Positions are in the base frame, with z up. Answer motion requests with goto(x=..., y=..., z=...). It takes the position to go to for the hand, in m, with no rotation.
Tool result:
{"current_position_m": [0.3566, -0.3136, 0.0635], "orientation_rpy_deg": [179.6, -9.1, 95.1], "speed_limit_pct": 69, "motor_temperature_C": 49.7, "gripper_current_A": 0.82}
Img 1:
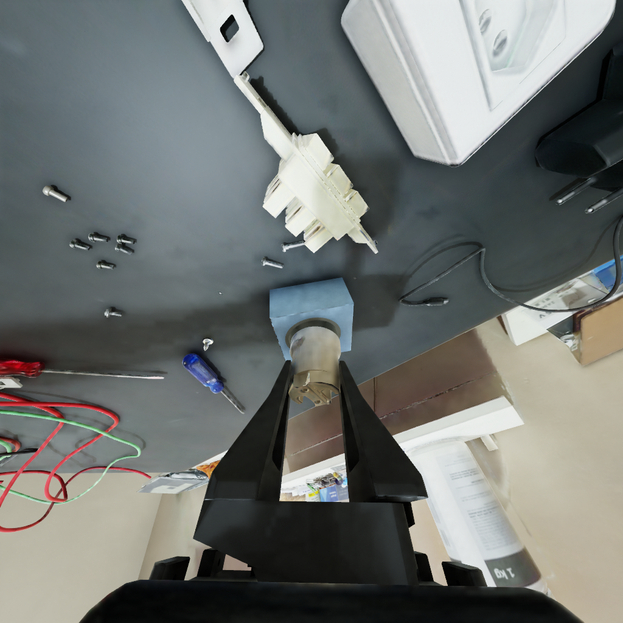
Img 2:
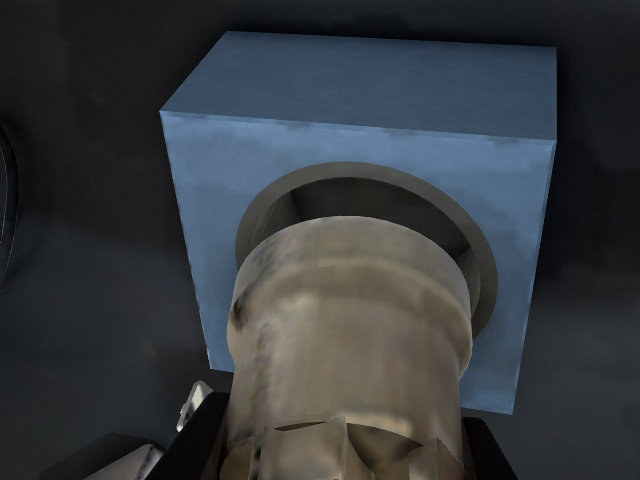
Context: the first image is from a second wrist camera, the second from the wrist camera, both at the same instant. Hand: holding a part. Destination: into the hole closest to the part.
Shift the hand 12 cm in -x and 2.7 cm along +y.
goto(x=0.2366, y=-0.2866, z=0.0635)

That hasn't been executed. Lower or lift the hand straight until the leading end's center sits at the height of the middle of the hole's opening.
goto(x=0.3566, y=-0.3136, z=0.0569)
